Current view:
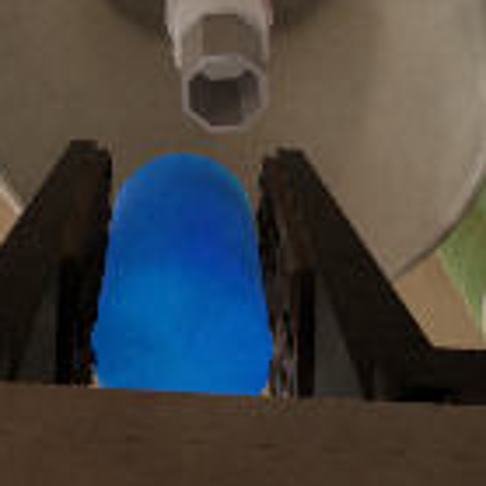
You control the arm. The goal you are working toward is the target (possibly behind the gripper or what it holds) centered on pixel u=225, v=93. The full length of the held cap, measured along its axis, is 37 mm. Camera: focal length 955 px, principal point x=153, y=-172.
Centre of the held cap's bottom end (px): x=182, y=221
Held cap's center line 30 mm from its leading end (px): x=181, y=324
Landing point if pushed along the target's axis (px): x=182, y=107
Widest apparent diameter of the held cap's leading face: 142 px
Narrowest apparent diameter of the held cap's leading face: 136 px

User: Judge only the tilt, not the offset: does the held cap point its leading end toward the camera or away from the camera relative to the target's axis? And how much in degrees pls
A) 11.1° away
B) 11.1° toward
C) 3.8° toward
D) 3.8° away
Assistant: A

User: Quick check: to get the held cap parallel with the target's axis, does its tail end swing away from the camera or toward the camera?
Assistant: Away

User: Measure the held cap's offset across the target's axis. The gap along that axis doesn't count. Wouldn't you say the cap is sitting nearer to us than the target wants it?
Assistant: No
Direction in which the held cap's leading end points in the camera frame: [0.03, -0.06, 1.00]
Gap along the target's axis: 36 mm
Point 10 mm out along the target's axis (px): x=227, y=120
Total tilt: 11.1°
